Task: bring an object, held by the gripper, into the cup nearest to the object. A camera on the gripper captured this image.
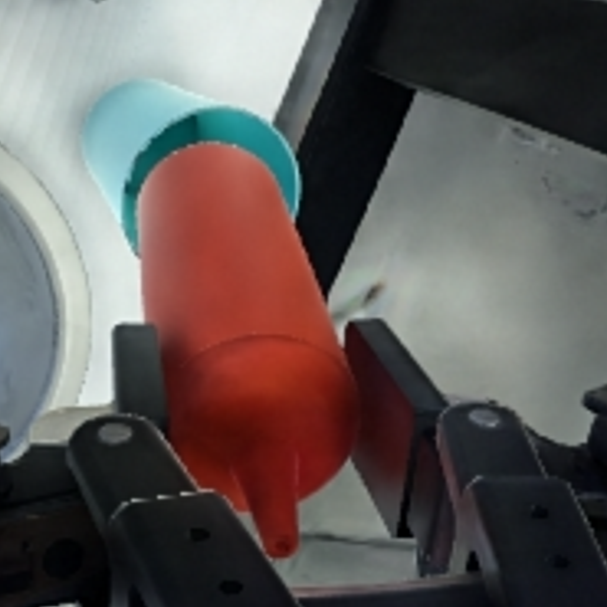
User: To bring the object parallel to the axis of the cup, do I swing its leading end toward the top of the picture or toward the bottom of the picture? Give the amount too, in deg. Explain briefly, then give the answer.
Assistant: Leading end at [209, 208]
50 mm back along its center line: [233, 318]
If it were straight, that would be at [297, 287]
The difference has a component of 29.6 px toward the bottom of the picture
At about 4.83 px/mm, that's 29.6 / 4.83 = 6.1 mm
Its back end leans asin(6.1 / 50) = 7° that way, so its leading end points toward the top of the picture
=> 7° down
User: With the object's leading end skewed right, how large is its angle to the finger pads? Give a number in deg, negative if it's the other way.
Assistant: +1
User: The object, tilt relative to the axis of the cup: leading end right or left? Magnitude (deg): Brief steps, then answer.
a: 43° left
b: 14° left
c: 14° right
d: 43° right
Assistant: Leading end at [209, 208]
50 mm back along its center line: [233, 318]
If it were straight, that would be at [297, 287]
The difference has a component of 57.8 px left
At about 4.83 px/mm, that's 57.8 / 4.83 = 12.0 mm
Its back end leans asin(12.0 / 50) = 14° that way, so its leading end points right
=> c
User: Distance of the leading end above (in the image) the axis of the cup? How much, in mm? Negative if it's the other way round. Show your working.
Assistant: Leading end at [209, 208], cup at [213, 200]
Gap along the axis ≈ 18.5 mm
Pushed straight in, it lands at [184, 185]
Its miss has a component of 16.1 px toward the top of the picture
Scale that way ≈ 3.78 px/mm
Offset = 16.1 / 3.78 = 4.3 mm
=> +4.3
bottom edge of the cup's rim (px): [209, 285]
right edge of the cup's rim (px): [297, 194]
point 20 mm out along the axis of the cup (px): [242, 224]
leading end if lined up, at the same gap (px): [240, 222]
